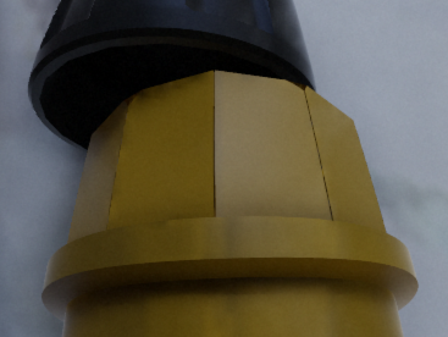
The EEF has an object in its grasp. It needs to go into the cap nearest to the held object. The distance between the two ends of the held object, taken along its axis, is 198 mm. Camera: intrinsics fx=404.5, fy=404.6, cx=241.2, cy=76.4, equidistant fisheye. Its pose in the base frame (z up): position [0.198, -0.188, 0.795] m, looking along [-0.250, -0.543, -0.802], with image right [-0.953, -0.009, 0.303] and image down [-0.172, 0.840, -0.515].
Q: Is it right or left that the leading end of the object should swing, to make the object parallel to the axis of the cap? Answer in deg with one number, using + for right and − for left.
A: -0.3

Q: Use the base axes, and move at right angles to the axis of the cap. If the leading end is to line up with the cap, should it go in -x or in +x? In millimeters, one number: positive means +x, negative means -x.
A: 9

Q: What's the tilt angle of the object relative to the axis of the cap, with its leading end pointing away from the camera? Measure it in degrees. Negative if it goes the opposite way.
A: 15.9

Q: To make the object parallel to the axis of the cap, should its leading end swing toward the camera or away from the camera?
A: Toward

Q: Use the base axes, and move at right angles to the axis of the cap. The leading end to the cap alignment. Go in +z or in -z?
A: -z

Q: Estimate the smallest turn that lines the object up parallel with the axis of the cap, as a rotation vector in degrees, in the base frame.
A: [-16, -1, 4]

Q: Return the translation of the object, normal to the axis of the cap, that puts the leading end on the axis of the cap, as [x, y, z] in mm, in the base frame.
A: [9.3, 0.4, -2.3]
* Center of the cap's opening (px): (171, 124)
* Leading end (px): (225, 174)
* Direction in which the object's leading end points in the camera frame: [-0.05, -0.66, 0.75]
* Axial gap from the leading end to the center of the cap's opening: 9 mm
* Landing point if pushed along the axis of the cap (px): (225, 124)
